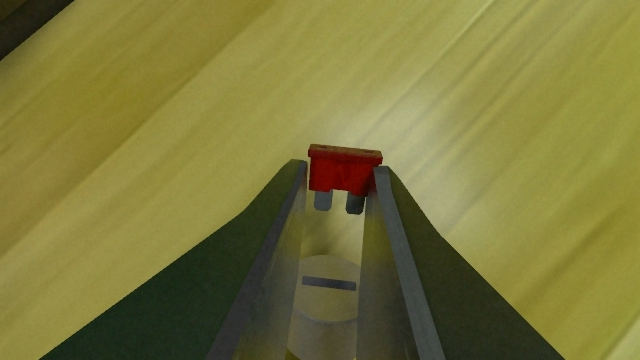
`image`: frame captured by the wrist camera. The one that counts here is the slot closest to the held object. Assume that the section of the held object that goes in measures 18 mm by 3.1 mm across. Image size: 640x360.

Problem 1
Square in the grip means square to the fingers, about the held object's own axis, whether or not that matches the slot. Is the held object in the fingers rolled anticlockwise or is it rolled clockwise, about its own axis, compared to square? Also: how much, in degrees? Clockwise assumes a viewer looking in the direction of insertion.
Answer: 0°
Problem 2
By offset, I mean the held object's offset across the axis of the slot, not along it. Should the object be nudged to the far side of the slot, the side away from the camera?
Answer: Yes
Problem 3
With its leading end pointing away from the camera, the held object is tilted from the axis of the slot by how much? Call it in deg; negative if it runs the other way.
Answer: 5
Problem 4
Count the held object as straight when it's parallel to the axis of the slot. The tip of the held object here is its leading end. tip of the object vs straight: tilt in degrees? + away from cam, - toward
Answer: +5°
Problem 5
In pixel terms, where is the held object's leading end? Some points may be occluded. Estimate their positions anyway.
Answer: [337, 212]
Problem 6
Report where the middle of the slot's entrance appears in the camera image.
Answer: [328, 283]
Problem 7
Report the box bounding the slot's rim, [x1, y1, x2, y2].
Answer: [301, 275, 356, 291]
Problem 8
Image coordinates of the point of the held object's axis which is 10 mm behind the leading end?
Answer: [341, 181]
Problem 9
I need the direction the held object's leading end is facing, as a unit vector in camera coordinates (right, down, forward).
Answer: [-0.08, 0.89, 0.44]
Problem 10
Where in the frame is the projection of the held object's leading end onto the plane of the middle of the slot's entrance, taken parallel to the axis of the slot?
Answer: [327, 295]
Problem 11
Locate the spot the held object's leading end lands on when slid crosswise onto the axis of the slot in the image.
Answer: [338, 203]
